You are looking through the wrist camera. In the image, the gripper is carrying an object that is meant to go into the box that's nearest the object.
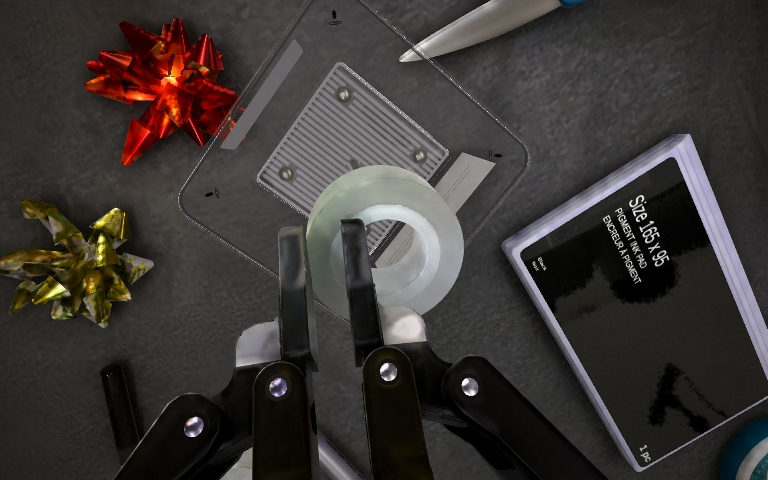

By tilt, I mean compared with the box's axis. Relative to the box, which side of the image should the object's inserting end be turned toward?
Right

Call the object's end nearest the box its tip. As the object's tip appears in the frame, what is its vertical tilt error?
Tip tilted up

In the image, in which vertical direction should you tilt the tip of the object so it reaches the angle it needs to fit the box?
Down

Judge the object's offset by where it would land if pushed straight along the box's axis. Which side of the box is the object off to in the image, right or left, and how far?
Right, 7.1 mm

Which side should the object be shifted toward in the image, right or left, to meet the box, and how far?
Left, 7.1 mm

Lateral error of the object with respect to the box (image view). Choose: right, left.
Right

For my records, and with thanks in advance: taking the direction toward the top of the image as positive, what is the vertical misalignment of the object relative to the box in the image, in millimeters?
-19.9 mm

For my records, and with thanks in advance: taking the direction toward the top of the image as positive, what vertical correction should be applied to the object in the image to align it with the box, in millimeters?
+19.9 mm
